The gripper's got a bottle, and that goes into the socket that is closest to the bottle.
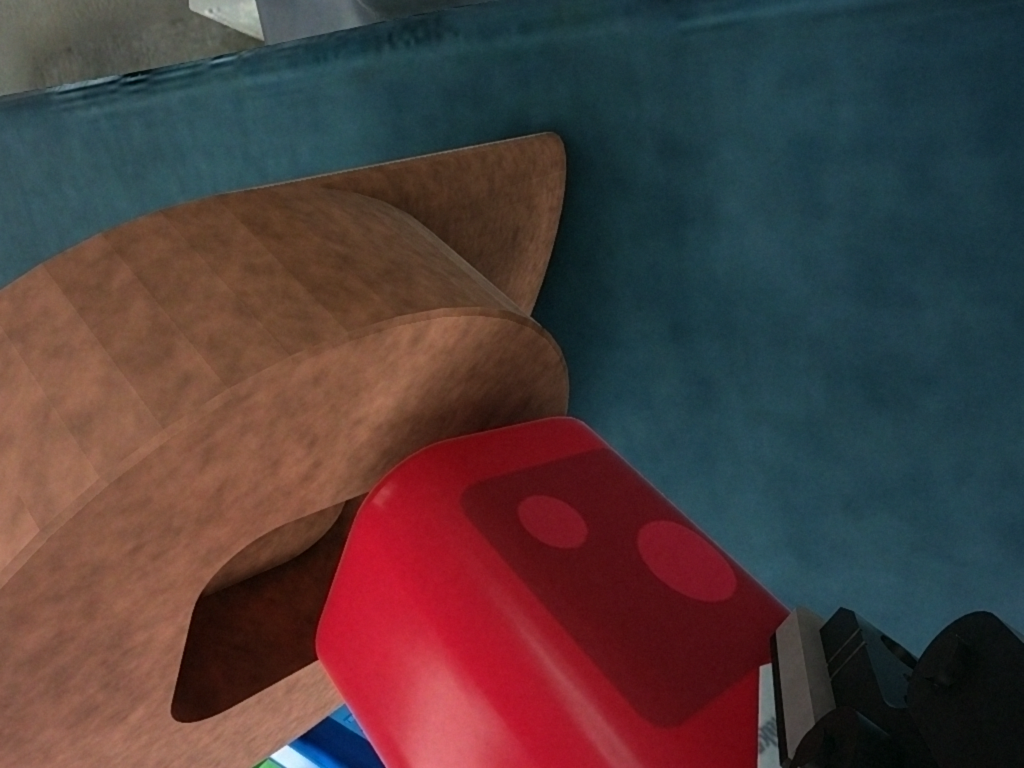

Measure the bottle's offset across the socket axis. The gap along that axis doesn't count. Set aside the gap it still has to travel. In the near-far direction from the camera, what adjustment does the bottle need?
Move it farther from the camera.

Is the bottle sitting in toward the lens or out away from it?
in

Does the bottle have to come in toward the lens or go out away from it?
out

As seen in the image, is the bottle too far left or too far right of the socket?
Too far right

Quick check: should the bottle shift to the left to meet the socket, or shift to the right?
It should shift to the left.

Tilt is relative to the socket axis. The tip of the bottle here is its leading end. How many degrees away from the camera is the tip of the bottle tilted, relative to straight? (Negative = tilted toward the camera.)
6°

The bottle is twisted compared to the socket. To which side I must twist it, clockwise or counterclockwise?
Counterclockwise

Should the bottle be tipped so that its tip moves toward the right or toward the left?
Its tip should move toward the left.
